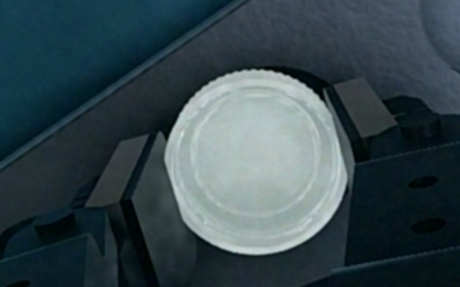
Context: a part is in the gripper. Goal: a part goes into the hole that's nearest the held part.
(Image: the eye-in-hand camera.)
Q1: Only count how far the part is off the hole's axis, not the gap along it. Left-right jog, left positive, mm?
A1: -3 mm
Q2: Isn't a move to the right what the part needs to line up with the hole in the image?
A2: Yes
